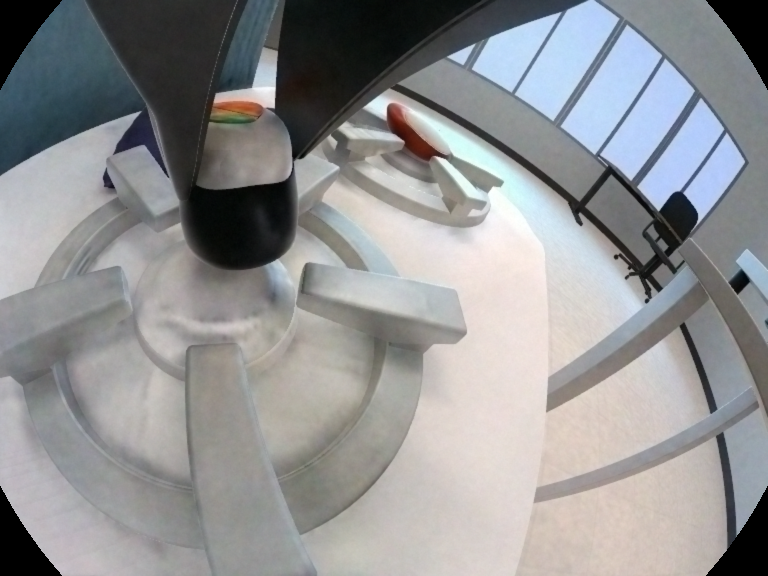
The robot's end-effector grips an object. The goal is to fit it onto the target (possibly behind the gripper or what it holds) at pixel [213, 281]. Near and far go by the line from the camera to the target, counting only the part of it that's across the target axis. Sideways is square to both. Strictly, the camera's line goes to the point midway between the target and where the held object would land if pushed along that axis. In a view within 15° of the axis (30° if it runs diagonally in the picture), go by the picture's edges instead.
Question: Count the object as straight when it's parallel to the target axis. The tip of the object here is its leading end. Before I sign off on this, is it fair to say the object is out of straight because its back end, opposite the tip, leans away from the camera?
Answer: Yes
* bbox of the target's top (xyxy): [151, 237, 275, 340]
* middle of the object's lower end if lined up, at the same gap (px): [211, 246]
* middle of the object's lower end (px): [238, 226]
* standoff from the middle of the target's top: 13.2 mm
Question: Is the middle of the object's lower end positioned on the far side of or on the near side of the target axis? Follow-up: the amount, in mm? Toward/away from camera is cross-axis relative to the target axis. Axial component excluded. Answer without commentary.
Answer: 7.3 mm to the far side
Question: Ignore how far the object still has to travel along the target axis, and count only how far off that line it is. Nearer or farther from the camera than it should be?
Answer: farther
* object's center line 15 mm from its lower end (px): [239, 173]
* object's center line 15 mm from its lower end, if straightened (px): [243, 175]
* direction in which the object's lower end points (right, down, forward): [-0.30, 0.67, 0.68]
